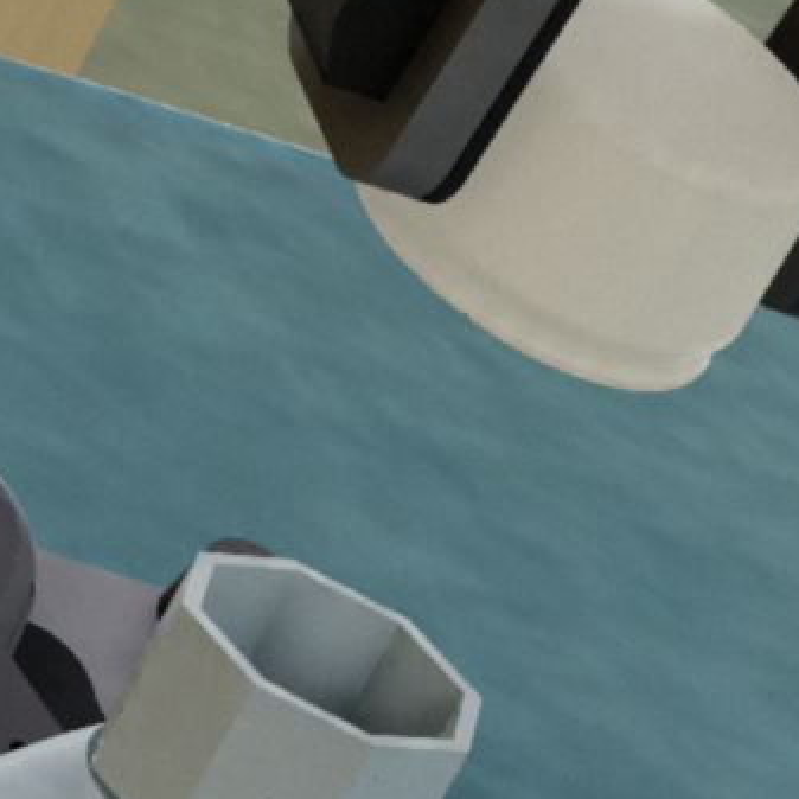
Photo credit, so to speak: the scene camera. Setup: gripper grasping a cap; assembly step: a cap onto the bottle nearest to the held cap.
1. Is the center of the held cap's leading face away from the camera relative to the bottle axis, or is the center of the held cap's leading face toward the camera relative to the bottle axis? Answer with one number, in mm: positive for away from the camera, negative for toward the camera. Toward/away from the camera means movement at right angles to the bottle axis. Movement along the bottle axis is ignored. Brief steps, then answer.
Leading end at (530, 258), bottle at (334, 650)
Gap along the axis ≈ 33.8 mm
Pushed straight on, it lands at (321, 630)
Its miss has a component of 11.2 px away from the camera
Scale that way ≈ 5.37 px/mm
Offset = 11.2 / 5.37 = 2.1 mm
Answer: 2.1
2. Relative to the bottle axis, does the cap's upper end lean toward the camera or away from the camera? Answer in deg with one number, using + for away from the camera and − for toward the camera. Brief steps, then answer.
Leading end at (530, 258)
10 mm back along its center line: (600, 152)
If it were straight, that would be at (594, 144)
The difference has a component of 3.4 px toward the camera
At about 4.54 px/mm, that's 3.4 / 4.54 = 0.7 mm
Its upper end leans asin(0.7 / 10) = 4° that way, so its leading end points away from the camera
Answer: -4
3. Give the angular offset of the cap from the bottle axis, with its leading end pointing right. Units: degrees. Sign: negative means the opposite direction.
-4
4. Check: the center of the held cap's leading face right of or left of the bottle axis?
left
